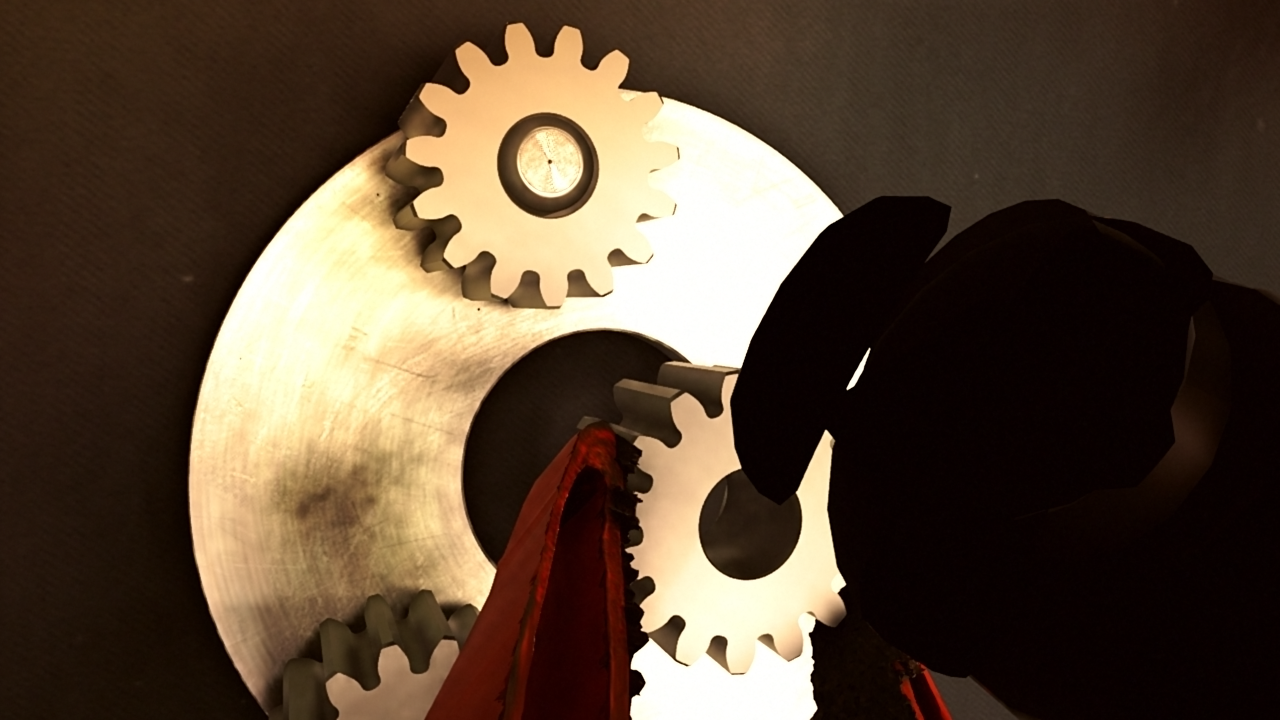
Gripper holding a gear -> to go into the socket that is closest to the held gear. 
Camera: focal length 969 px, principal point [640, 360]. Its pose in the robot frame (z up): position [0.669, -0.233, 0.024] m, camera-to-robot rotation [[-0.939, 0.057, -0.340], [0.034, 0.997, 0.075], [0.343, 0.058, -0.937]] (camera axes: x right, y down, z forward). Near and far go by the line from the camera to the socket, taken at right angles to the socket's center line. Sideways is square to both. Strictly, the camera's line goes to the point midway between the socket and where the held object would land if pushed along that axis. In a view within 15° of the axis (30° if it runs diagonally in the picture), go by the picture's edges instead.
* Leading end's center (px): [683, 491]
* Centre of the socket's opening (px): [603, 469]
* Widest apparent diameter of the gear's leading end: 262 px
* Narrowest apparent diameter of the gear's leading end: 239 px
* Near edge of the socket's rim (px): [479, 407]
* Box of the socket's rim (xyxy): [466, 329, 729, 608]
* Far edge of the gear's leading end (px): [786, 544]
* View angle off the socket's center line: 20.4 degrees
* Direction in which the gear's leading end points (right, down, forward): [-0.33, -0.05, 0.94]
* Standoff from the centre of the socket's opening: 22.0 mm
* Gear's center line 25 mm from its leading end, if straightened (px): [752, 525]
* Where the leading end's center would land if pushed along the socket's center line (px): [637, 469]
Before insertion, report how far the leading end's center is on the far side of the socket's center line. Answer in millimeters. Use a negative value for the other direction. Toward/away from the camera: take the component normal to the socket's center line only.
5.9
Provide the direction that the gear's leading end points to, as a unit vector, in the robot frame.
[-0.01, 0.01, -1.00]
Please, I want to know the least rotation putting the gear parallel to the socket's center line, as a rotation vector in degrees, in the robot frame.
[-1, -1, 0]
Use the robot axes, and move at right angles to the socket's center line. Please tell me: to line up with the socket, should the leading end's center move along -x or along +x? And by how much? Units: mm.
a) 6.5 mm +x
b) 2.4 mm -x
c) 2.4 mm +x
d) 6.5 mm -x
a
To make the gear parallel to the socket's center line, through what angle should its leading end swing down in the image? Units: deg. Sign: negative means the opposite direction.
-0.2
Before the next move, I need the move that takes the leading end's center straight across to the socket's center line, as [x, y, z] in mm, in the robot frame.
[6.5, -0.6, 0.0]
